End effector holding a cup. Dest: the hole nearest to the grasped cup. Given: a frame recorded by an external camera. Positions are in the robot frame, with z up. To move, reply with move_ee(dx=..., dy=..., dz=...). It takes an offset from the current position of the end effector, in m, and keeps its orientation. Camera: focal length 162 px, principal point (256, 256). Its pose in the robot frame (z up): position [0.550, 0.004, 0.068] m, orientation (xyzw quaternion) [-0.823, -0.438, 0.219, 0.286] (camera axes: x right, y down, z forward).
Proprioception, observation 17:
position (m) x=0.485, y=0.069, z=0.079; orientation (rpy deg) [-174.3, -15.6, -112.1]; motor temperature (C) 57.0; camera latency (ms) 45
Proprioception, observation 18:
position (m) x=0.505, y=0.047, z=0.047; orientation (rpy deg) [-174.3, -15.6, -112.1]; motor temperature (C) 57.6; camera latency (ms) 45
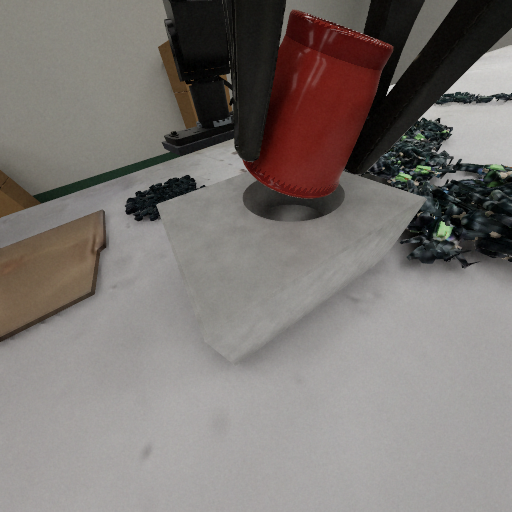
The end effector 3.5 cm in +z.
move_ee(dx=0.000, dy=0.000, dz=0.035)

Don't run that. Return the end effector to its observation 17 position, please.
move_ee(dx=-0.020, dy=0.022, dz=0.032)

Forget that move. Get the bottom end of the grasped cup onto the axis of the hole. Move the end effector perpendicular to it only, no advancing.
move_ee(dx=0.001, dy=0.000, dz=0.000)
